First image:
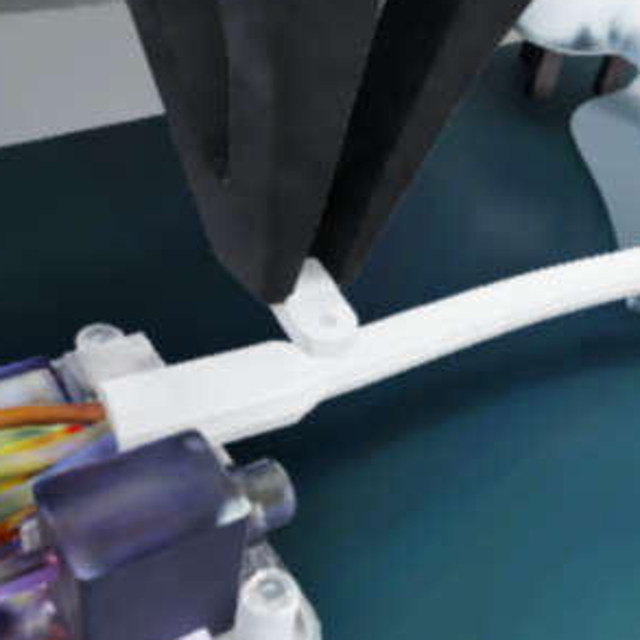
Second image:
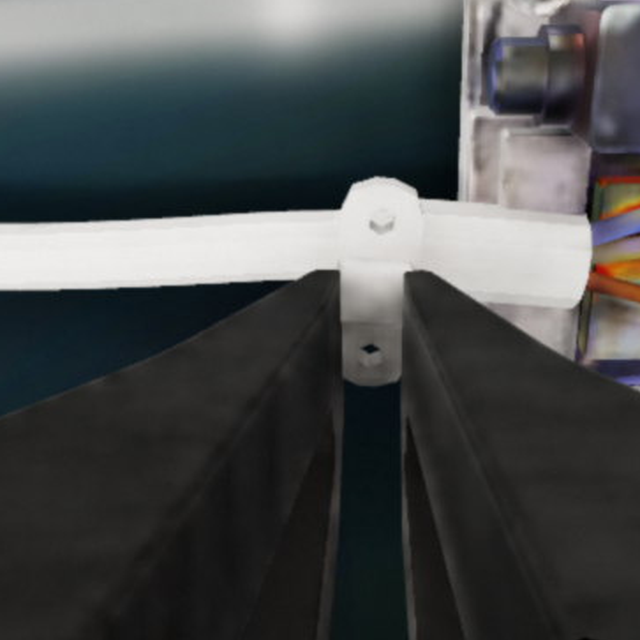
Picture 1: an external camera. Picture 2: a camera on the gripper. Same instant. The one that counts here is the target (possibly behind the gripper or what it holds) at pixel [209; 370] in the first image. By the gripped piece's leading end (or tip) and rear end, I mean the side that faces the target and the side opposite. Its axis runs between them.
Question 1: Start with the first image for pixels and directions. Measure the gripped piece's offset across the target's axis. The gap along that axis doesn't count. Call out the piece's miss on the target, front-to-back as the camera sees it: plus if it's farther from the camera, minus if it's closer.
+3.6 mm
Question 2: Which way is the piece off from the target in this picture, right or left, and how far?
Right, 10.4 mm
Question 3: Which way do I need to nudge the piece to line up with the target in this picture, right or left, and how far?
Left, 10.4 mm
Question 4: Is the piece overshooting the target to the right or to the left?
right
